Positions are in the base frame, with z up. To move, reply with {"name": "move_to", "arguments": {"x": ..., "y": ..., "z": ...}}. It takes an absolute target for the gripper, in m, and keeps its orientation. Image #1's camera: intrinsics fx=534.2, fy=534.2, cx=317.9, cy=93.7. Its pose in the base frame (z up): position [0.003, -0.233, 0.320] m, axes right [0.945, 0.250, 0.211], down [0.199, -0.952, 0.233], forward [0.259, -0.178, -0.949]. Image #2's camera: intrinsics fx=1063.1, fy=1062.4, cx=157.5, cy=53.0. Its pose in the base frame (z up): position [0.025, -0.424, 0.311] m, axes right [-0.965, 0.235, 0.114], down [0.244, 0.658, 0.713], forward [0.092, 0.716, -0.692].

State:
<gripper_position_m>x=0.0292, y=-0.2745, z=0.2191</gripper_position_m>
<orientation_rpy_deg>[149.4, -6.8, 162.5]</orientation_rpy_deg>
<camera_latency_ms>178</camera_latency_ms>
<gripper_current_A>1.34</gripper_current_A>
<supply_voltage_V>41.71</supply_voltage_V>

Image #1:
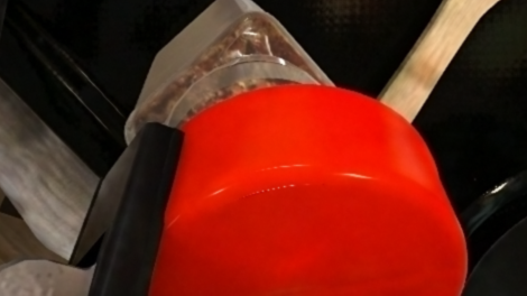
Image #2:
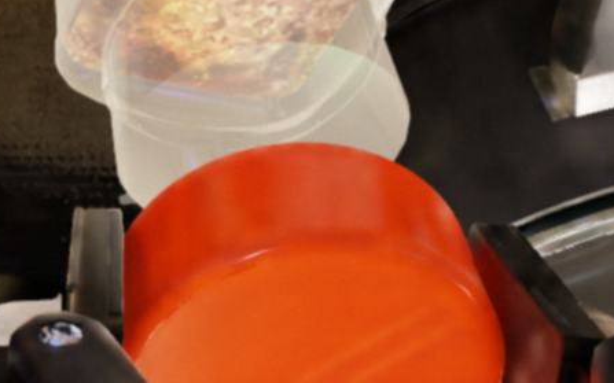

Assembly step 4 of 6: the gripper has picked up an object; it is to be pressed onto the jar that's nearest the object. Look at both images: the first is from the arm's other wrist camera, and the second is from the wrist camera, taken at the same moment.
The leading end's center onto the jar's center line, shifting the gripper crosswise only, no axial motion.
{"name": "move_to", "arguments": {"x": 0.0277, "y": -0.2797, "z": 0.2191}}
